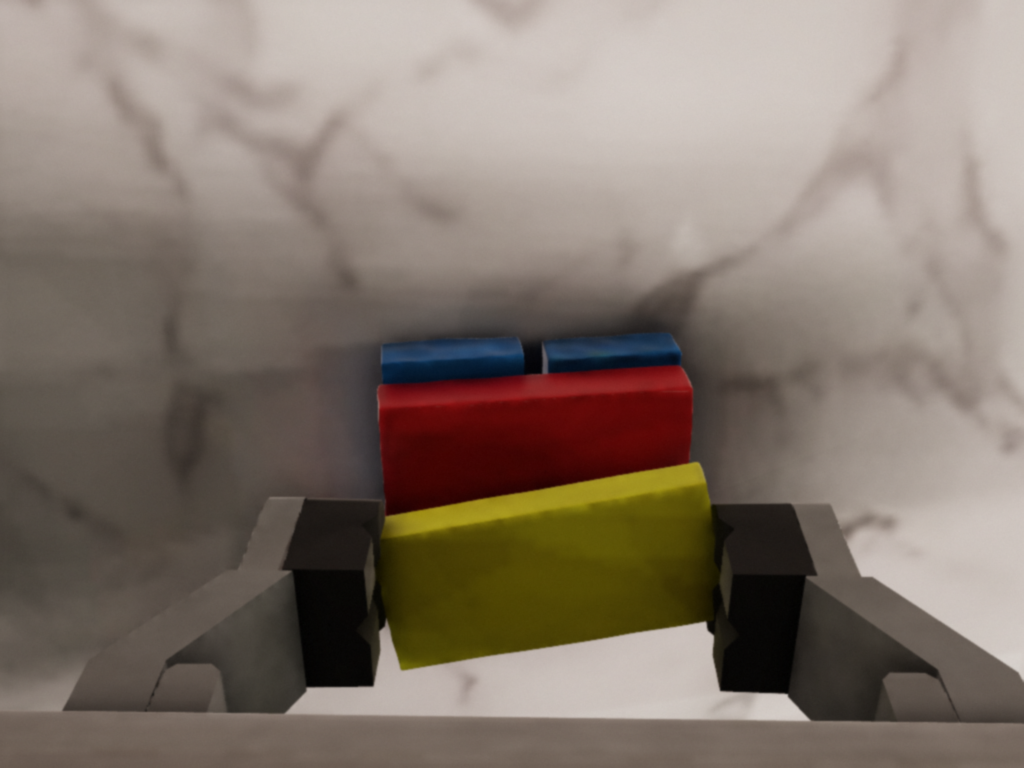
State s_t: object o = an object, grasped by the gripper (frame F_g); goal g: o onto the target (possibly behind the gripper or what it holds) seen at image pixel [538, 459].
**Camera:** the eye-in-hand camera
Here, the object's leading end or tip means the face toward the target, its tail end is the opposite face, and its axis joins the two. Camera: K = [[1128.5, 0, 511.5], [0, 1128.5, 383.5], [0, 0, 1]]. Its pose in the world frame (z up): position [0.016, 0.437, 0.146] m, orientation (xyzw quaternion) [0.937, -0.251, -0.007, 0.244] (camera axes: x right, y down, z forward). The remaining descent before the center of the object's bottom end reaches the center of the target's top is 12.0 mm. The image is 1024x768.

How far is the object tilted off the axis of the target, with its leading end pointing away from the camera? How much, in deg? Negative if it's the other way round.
10

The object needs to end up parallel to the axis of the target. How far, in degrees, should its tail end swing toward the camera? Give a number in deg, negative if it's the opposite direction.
-10

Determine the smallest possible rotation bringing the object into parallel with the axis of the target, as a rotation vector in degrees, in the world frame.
[11, 3, 0]

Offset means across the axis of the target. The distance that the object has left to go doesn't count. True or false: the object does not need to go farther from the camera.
True

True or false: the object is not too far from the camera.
False

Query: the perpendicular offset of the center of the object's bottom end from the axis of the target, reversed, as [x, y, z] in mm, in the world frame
[3.7, 6.4, 0.0]

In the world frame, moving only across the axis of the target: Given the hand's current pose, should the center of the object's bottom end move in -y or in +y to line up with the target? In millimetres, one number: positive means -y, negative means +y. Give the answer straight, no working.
-6.4

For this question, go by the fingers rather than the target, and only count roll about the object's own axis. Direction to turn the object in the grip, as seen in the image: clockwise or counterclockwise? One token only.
clockwise

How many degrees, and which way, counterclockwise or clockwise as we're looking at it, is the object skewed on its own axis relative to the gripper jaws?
11 degrees counterclockwise

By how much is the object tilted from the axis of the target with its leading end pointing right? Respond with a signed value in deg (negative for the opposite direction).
6

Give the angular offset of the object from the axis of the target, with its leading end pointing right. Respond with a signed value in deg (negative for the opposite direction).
6

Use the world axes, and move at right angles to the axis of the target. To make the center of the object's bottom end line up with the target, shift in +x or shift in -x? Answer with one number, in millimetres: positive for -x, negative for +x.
-3.7

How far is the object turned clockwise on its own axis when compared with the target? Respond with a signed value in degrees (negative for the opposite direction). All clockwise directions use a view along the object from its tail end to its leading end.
-10
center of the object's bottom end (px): (548, 554)
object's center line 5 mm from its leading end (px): (548, 573)
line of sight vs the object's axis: 28°
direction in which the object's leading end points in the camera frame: [0.02, -0.33, 0.94]
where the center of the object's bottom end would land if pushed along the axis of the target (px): (536, 504)
